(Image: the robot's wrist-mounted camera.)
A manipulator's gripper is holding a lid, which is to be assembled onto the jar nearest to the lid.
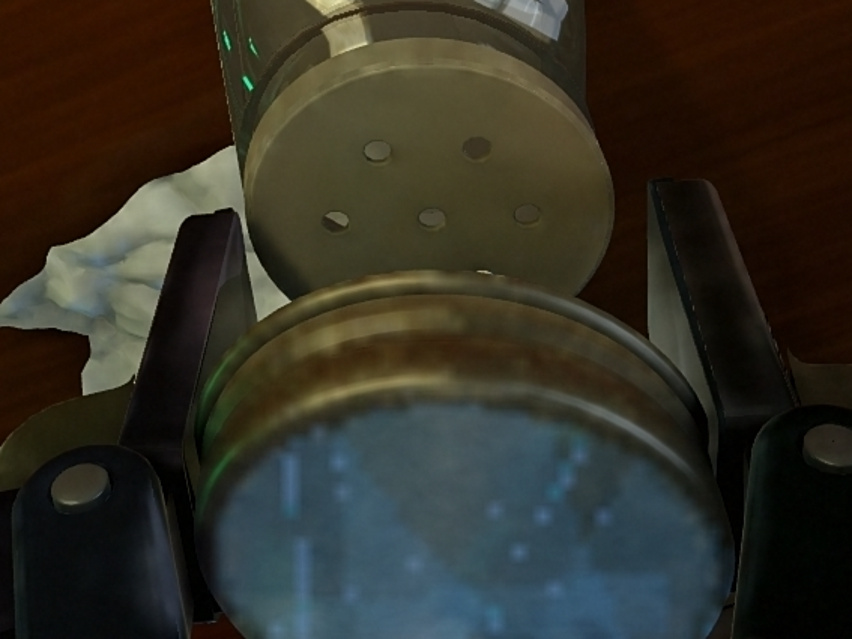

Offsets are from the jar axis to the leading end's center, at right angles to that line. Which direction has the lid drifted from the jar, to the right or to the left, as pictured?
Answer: It has drifted to the left.
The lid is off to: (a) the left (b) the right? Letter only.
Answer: a
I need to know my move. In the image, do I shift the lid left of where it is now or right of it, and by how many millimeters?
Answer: Right of it, 2.0 mm
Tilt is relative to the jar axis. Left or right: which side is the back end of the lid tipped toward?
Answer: Left
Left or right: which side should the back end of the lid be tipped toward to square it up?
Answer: Right
